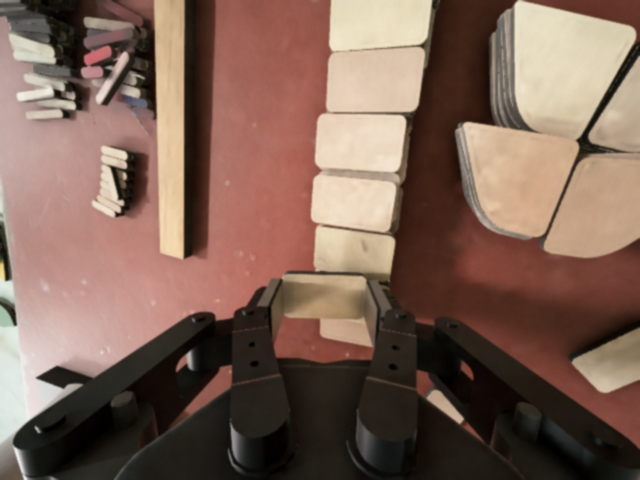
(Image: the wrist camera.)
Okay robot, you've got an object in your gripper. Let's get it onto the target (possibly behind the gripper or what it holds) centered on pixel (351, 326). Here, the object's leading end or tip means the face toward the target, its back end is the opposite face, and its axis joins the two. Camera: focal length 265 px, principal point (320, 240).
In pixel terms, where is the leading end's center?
(324, 293)
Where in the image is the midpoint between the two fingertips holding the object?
(324, 298)
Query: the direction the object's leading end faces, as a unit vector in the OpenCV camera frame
[0.02, -0.33, 0.95]
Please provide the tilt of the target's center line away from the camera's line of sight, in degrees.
33°
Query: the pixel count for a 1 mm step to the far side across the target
1.2
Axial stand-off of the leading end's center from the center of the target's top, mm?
34.3 mm
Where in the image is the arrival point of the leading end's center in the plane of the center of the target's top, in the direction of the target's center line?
(337, 272)
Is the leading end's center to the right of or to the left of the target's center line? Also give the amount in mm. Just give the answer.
Left, 24.5 mm
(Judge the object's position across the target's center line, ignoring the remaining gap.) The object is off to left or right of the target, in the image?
Left
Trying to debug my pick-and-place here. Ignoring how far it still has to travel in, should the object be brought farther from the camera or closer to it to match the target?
Farther
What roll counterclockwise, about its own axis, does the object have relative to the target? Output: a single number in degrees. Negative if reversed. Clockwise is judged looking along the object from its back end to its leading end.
-1
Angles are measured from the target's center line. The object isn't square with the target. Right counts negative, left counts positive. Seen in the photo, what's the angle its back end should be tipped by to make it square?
16°
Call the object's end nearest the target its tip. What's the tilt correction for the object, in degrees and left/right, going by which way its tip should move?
16° right
